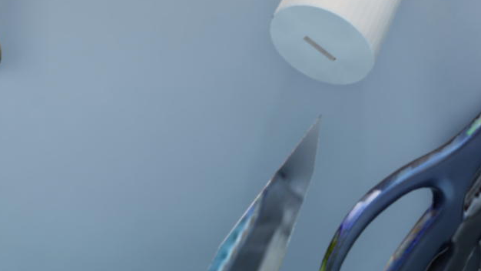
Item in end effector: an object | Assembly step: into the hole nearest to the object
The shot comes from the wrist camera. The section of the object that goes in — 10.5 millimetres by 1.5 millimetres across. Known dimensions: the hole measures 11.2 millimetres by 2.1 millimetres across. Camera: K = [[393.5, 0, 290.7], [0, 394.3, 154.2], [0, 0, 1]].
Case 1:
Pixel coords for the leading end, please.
[321, 114]
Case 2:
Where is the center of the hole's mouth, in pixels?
[319, 48]
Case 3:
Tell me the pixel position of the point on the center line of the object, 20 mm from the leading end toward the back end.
[294, 175]
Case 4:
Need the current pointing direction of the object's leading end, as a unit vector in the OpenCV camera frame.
[0.40, -0.87, 0.28]
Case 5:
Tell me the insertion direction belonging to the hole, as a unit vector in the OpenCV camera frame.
[0.40, -0.85, 0.35]
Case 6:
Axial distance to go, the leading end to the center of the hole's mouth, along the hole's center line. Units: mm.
16.1 mm
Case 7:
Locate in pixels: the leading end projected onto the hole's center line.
[297, 92]
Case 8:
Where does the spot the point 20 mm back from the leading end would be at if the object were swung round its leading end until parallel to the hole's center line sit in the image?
[293, 173]
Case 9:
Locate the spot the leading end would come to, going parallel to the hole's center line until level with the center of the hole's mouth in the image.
[341, 71]
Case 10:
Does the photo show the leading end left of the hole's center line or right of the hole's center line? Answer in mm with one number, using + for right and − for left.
8.6
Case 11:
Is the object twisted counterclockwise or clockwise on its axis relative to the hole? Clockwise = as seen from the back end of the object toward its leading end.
counterclockwise
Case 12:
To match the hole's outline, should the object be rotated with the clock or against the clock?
with
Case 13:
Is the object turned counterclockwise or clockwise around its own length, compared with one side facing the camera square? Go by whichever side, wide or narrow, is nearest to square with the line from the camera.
clockwise
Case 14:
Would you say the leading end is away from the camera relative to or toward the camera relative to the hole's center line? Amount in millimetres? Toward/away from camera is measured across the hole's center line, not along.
5.3 mm away
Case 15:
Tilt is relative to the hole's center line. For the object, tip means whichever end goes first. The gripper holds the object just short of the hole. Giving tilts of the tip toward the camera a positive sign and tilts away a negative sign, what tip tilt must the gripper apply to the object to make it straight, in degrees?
-4°
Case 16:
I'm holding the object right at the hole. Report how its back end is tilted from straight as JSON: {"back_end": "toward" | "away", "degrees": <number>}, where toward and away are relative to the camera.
{"back_end": "away", "degrees": 4}
